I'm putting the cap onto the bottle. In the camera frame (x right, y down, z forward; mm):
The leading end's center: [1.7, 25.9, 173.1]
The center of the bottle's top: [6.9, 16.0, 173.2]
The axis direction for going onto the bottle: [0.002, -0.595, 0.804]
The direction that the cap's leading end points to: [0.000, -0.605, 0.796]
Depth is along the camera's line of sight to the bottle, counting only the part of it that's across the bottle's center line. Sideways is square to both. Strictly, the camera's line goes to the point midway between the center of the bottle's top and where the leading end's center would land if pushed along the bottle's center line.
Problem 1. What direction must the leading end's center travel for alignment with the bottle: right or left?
right
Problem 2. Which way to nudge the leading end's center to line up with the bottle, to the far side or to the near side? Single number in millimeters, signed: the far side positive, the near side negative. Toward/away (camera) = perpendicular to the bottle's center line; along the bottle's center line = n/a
-8
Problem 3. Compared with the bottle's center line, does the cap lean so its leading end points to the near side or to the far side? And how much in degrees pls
near side, 1°
